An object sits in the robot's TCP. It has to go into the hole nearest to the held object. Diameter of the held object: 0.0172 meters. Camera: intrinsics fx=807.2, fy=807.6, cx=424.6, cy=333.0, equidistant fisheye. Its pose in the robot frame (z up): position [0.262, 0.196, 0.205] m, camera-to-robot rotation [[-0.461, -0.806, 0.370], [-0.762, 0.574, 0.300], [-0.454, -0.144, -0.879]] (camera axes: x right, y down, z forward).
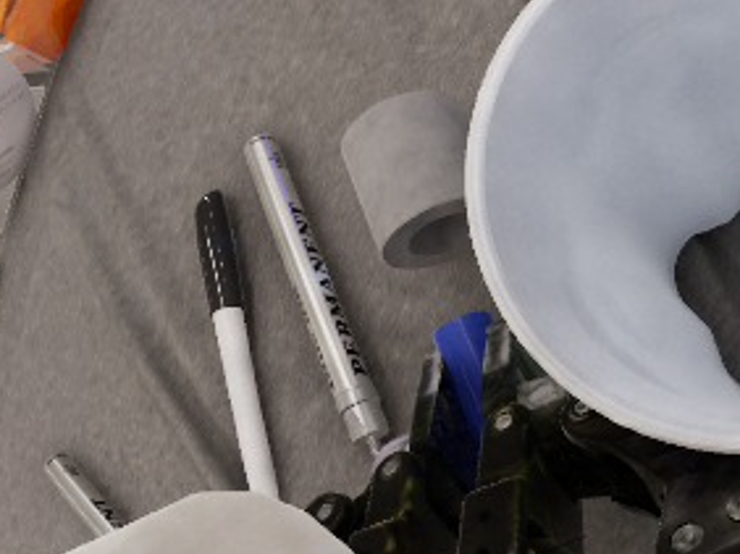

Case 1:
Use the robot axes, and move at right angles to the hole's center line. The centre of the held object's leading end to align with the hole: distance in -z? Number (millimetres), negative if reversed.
-2.5
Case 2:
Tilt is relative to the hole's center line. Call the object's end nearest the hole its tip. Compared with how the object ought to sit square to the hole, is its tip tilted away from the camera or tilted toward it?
Toward it
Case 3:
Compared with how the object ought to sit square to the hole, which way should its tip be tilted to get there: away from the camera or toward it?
Away from the camera
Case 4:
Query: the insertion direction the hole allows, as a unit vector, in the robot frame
[0.99, -0.15, 0.00]
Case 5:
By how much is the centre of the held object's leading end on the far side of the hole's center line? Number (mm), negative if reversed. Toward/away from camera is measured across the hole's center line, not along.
4.4
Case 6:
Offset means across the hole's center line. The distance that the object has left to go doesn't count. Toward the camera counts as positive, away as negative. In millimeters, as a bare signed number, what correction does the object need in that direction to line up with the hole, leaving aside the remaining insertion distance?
4.4
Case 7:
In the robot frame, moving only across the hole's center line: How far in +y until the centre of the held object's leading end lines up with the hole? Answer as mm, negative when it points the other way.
-6.5
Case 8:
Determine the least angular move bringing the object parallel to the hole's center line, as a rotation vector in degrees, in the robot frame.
[1, 6, 2]
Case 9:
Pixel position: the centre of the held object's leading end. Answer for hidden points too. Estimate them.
(460, 322)
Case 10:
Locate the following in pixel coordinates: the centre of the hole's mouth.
(445, 234)
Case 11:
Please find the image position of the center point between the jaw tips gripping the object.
(483, 366)
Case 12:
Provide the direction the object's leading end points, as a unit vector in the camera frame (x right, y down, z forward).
[-0.36, -0.91, 0.22]
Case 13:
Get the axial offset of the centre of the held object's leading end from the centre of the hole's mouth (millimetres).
23.5
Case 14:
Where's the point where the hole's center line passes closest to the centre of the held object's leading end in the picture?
(477, 310)
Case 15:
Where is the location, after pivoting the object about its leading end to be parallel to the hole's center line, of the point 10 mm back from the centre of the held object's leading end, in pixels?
(473, 356)
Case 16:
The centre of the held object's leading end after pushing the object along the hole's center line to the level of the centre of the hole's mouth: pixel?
(430, 248)
